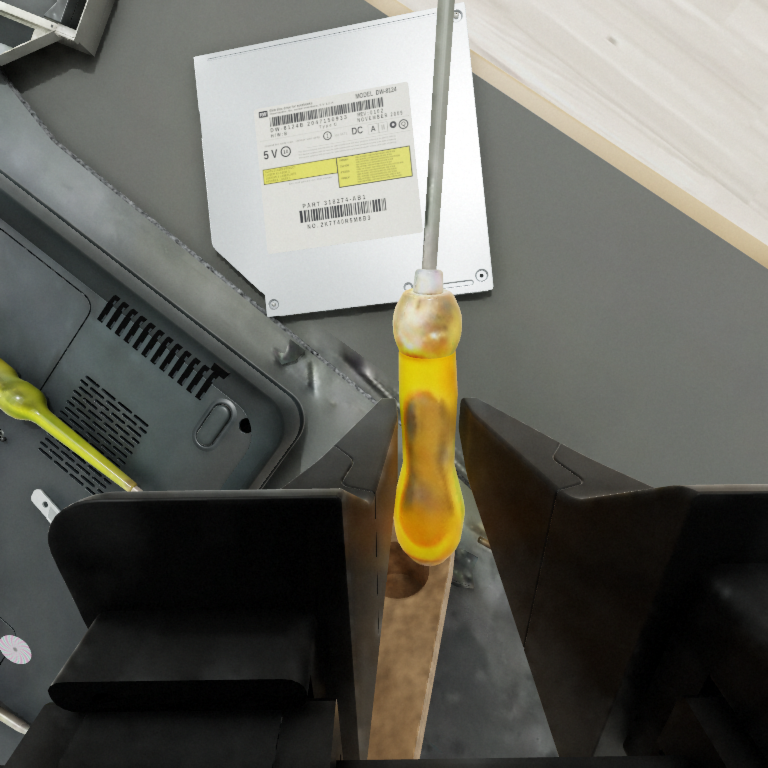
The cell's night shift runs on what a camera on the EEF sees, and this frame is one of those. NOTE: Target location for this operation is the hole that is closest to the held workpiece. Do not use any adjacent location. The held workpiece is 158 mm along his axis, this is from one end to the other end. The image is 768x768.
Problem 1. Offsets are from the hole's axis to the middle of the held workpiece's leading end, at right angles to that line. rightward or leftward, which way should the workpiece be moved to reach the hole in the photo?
leftward

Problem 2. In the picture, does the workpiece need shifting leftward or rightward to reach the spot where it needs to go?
It needs shifting leftward.

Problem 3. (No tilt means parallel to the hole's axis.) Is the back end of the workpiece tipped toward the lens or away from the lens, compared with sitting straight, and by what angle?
Away from the lens, 8°

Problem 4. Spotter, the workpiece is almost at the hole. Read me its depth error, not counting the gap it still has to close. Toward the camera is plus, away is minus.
+7.9 mm

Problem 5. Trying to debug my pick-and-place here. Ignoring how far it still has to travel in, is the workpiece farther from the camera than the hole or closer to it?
Closer

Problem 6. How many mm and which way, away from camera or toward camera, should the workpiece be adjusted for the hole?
7.9 mm away from the camera.
